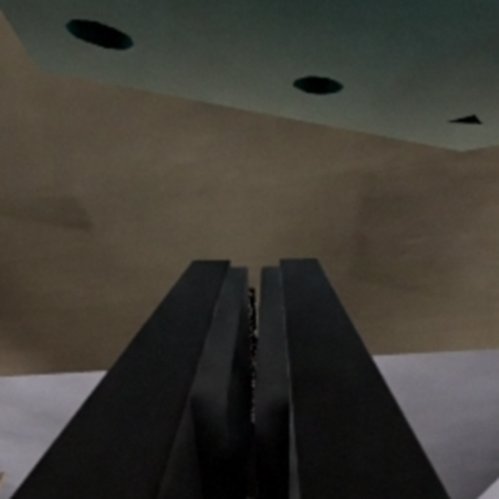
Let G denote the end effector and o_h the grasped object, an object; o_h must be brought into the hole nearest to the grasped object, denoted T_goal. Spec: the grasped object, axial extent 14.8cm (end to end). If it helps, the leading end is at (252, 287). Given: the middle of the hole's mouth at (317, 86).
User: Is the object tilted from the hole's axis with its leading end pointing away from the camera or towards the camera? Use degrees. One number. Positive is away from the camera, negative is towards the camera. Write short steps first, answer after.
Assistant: If it were straight, the object would be seen about 101° from end-on
It's seen about 115° from end-on
Its back end leans 115 - 101 = 14° away from the camera, so its leading end points towards the camera
Answer: -14
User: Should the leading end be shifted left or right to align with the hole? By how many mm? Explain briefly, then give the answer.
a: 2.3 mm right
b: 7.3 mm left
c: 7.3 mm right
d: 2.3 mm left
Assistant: Leading end at (252, 287), hole at (317, 86)
Gap along the axis ≈ 30.3 mm
Pushed straight in, it lands at (267, 79)
Its miss has a component of 50.2 px left
Scale that way ≈ 6.89 px/mm
Offset = 50.2 / 6.89 = 7.3 mm
Answer: c
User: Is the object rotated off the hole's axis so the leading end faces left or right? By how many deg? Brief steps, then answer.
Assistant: Leading end at (252, 287)
10 mm back along its center line: (254, 337)
If it were straight, that would be at (247, 343)
The difference has a component of 5.0 px right
At about 5.55 px/mm, that's 5.0 / 5.55 = 0.9 mm
Its back end leans asin(0.9 / 10) = 5° that way, so its leading end points left
Answer: Left, 5°
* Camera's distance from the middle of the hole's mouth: 6.5 cm
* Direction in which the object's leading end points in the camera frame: [-0.02, -0.85, -0.53]
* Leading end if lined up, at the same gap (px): (295, 290)
